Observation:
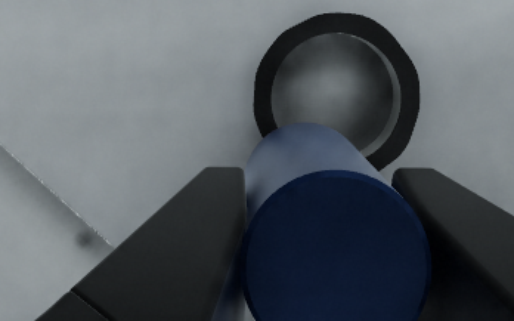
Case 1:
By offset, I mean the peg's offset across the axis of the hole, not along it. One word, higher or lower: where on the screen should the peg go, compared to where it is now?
higher
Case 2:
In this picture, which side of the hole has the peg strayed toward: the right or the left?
It has strayed toward the left.
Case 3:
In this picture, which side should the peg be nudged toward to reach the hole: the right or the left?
It should be nudged toward the right.
